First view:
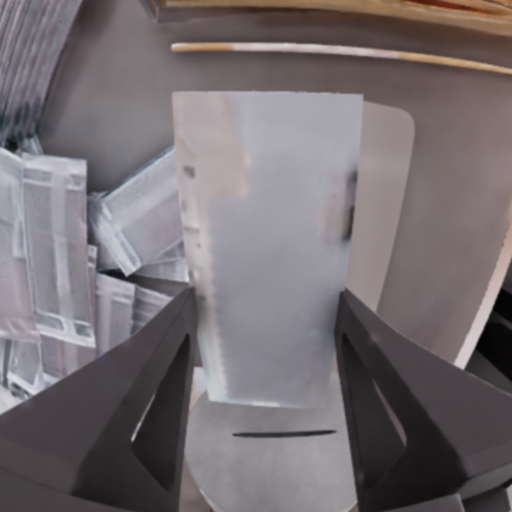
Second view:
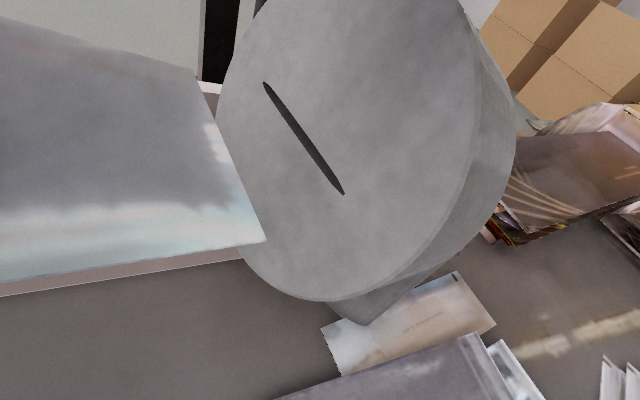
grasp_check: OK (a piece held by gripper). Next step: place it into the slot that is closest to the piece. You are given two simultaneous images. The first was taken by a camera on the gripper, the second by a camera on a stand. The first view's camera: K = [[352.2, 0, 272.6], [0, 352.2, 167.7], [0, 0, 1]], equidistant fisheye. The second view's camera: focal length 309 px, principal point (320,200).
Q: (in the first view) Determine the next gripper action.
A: Tilt the piece's back end 4° nearer to the camera, pivoting on its leading end. Move the piece 9 mm to the right and 2 mm nearer to the camera. Then guide it straight in.
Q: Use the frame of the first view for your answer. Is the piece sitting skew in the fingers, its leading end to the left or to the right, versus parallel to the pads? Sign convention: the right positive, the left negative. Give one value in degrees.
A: 0
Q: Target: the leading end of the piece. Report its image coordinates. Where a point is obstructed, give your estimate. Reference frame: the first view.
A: (266,405)
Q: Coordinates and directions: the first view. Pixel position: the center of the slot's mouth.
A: (284,434)
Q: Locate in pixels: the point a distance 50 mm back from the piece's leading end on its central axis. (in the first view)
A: (265,323)
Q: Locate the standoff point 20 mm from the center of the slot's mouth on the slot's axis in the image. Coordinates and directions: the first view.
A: (286,416)
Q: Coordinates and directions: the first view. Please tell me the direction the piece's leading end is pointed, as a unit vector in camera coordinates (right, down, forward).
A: [-0.01, 0.95, 0.31]
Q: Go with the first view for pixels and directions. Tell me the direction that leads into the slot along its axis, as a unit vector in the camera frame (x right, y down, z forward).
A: [-0.01, 0.93, 0.37]
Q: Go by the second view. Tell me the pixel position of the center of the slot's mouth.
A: (298,131)
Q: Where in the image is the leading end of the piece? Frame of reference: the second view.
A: (223,143)
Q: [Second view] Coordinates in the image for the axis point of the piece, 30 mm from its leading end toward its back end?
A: (30,122)
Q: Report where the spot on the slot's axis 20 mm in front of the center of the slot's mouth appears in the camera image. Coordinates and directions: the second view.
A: (238,115)
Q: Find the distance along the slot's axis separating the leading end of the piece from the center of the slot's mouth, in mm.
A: 26 mm
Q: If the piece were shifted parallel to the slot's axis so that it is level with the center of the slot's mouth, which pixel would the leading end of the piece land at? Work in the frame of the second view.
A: (308,158)
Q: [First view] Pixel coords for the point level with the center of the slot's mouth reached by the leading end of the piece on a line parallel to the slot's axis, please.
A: (266,430)
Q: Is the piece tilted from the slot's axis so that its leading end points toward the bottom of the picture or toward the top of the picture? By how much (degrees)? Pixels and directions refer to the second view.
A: Up, 4°
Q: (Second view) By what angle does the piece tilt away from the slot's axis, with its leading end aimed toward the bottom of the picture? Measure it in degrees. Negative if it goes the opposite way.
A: -4
